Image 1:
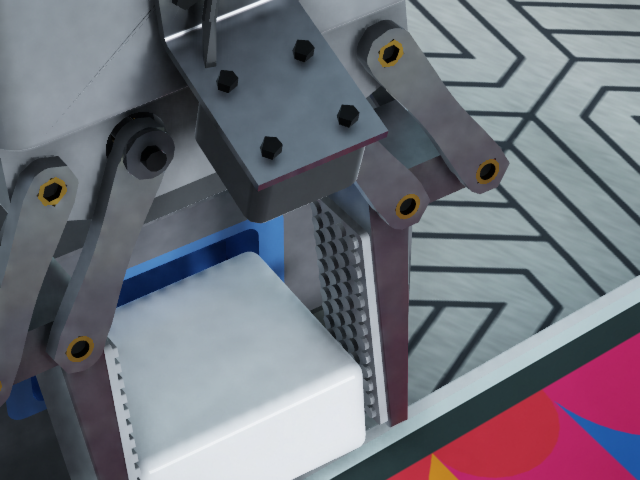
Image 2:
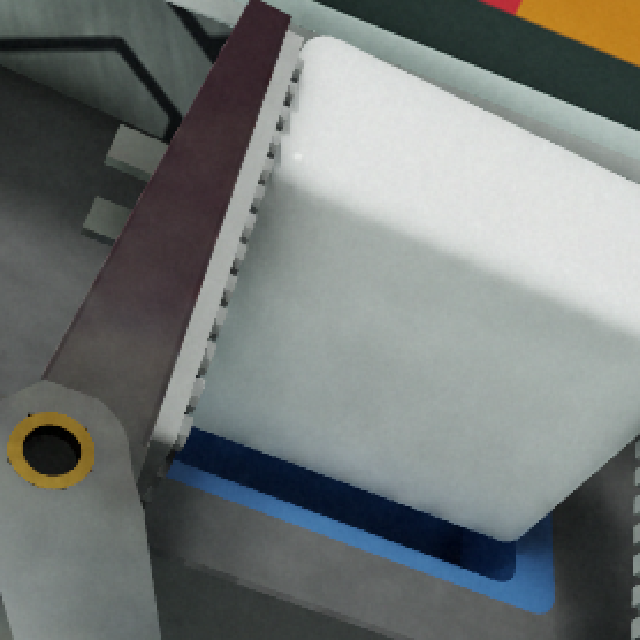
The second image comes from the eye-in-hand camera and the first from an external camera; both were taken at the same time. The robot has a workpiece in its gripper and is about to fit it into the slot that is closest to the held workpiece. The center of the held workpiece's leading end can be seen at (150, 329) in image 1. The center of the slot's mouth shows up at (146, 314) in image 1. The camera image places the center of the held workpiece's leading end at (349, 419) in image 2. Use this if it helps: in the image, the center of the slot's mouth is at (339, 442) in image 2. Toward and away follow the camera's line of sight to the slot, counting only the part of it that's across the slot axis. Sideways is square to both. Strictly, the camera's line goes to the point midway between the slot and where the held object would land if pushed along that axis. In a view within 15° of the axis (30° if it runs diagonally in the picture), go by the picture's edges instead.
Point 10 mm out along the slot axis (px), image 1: (166, 342)
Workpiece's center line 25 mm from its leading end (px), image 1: (202, 392)
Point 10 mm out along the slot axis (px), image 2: (369, 401)
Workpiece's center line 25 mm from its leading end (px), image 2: (425, 319)
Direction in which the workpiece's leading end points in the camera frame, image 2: [-0.42, 0.54, 0.73]
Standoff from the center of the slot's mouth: 2.3 mm
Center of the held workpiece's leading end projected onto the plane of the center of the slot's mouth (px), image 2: (343, 428)
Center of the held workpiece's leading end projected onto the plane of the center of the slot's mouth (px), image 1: (146, 323)
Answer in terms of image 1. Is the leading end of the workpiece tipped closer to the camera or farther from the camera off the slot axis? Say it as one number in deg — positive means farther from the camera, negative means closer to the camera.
+4.9
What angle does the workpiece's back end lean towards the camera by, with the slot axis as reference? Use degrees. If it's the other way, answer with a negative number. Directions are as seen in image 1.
+4.9
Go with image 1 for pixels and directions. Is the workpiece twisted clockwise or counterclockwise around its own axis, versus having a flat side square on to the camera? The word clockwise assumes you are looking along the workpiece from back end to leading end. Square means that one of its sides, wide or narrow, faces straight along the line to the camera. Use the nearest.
Clockwise
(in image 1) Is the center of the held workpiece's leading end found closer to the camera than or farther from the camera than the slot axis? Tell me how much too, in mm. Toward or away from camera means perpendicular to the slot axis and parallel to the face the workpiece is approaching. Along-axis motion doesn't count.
2.7 mm farther
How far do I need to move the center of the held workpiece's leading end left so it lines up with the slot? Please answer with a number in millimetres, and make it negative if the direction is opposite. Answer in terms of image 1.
-1.2
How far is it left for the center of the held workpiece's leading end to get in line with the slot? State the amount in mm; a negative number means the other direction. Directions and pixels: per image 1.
-1.2
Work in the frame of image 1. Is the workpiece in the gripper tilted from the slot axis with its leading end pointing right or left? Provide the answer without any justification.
Left
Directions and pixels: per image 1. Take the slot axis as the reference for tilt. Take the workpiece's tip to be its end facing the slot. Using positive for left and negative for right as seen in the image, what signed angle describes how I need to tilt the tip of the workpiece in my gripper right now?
-2.8°
